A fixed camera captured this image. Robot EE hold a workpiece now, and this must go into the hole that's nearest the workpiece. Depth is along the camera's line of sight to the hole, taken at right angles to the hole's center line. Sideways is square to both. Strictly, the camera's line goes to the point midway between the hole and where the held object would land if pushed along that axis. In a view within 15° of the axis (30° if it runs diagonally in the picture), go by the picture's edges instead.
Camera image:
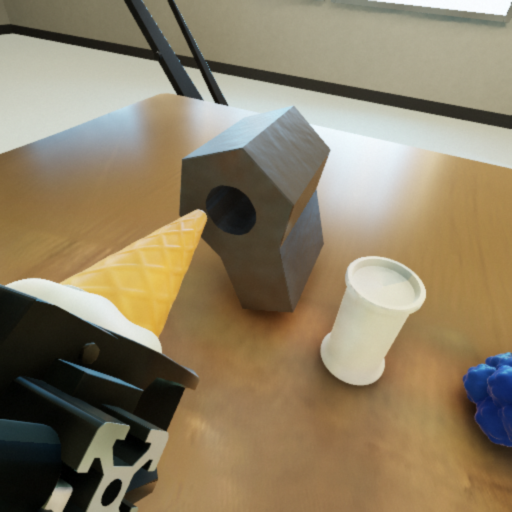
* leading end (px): (202, 213)
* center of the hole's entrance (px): (230, 211)
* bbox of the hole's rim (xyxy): [205, 185, 256, 235]
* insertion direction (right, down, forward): [0.39, -0.57, 0.72]
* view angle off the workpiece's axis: 46.3°
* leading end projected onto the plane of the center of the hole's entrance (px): (225, 191)
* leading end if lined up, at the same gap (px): (208, 234)

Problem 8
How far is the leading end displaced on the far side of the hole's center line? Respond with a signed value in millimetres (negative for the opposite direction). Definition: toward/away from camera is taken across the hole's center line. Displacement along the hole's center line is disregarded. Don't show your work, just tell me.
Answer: -5.6

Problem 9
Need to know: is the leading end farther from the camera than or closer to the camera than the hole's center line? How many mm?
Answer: 5.6 mm closer

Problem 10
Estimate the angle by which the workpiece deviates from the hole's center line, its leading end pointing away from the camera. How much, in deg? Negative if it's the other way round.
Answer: -2.0

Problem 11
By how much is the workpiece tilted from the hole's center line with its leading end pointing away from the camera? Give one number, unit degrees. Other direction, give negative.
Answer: -2.0
